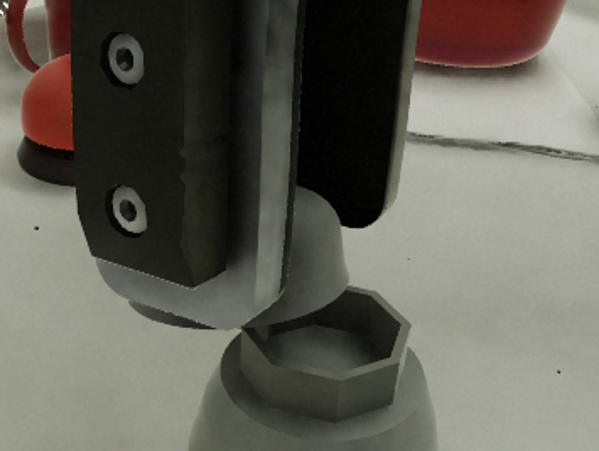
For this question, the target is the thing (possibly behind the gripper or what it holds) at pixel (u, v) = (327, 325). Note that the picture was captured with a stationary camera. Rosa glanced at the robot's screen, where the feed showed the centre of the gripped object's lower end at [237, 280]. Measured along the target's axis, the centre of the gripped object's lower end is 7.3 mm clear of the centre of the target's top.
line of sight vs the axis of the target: 55 degrees
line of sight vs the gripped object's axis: 68 degrees
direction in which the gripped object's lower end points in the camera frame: [0.05, 0.91, 0.42]
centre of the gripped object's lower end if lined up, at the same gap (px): [332, 281]
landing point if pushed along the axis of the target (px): [236, 324]

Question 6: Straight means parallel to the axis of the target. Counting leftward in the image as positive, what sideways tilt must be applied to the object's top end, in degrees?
-7°

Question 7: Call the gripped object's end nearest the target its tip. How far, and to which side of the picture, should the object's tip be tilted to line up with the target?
7° to the left

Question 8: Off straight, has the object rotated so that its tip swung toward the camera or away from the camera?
Toward the camera

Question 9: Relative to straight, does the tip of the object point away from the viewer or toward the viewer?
toward

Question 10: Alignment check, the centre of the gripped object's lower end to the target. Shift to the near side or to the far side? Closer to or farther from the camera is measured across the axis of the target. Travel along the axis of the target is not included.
far side
